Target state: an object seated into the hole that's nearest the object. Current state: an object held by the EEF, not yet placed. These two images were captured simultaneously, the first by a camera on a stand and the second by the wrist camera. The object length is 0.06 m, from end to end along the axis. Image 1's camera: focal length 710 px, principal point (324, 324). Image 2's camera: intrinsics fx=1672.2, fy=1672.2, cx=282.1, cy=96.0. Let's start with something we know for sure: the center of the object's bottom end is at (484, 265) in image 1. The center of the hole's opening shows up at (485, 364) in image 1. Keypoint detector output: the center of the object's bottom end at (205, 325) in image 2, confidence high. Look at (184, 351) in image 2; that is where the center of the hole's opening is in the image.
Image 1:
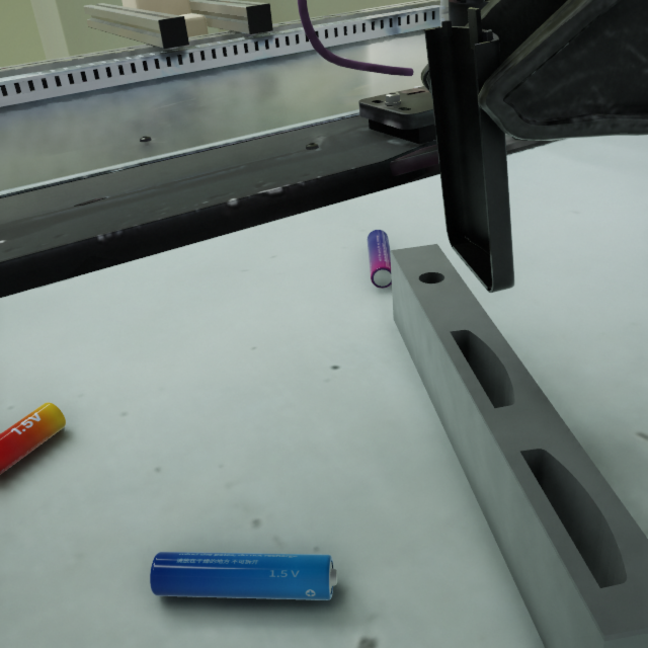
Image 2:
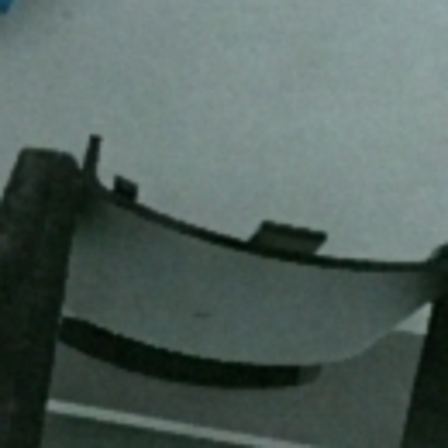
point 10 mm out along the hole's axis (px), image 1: (486, 332)
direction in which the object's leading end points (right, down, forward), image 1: [0.18, 0.87, 0.46]
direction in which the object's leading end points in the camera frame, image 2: [-0.18, 0.30, 0.94]
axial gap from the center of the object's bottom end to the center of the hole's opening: 29.9 mm
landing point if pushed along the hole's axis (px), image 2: (188, 346)
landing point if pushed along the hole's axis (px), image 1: (482, 363)
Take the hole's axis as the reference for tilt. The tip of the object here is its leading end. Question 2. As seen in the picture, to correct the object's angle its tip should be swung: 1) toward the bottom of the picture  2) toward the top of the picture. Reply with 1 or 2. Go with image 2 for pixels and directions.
2
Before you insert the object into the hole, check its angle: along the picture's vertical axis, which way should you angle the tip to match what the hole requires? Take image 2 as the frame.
Up
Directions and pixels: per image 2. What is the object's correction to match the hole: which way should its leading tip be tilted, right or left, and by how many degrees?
Right, 3 degrees
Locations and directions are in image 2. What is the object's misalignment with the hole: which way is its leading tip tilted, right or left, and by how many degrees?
Left, 3 degrees
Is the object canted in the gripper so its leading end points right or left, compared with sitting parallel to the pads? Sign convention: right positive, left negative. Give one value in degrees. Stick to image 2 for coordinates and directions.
1
